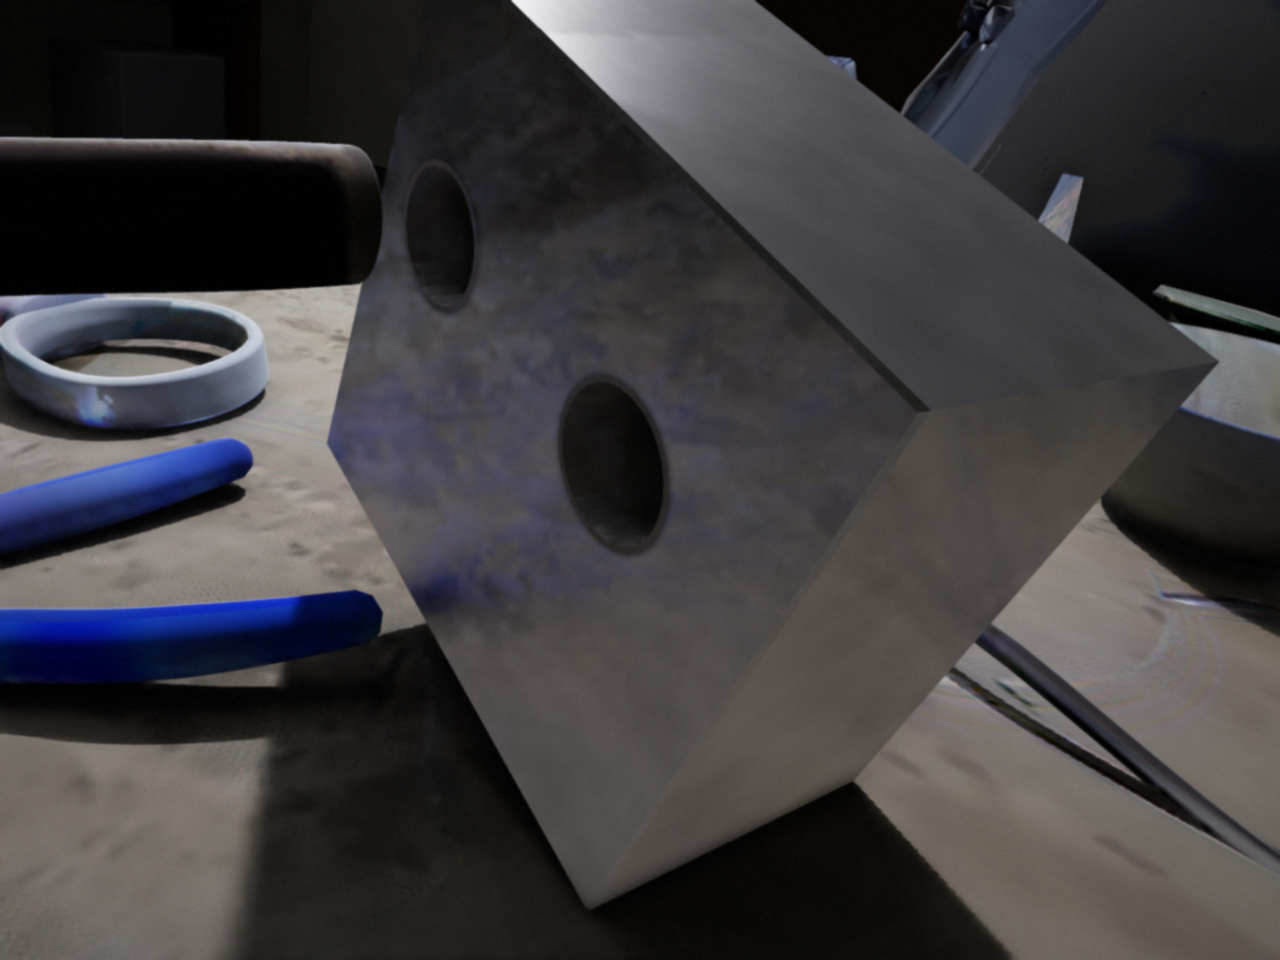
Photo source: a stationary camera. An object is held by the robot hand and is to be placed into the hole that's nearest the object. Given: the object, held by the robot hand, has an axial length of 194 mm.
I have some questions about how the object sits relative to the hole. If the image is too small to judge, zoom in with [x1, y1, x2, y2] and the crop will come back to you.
[0, 0, 700, 700]
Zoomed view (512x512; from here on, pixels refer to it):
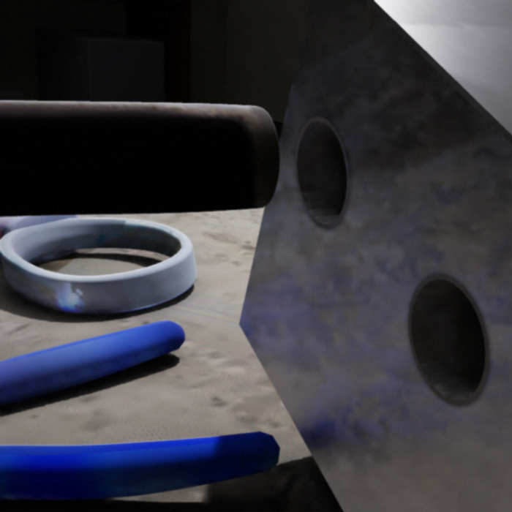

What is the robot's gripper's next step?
Move the object 2.8 mm down in the image and 3.2 mm closer to the camera. Then slide it straight in.

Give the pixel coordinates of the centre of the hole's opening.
(320, 174)

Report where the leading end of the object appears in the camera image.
(262, 157)

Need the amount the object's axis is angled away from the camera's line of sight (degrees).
66.8°

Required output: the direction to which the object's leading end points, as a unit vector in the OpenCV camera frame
[0.79, -0.15, 0.60]

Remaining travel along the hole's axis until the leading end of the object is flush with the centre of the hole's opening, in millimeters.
10.0 mm

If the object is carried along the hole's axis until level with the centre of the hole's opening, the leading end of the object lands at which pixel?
(311, 158)

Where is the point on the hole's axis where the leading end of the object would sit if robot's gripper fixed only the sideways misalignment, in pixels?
(270, 174)

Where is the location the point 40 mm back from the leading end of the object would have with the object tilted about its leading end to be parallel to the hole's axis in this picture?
(8, 154)
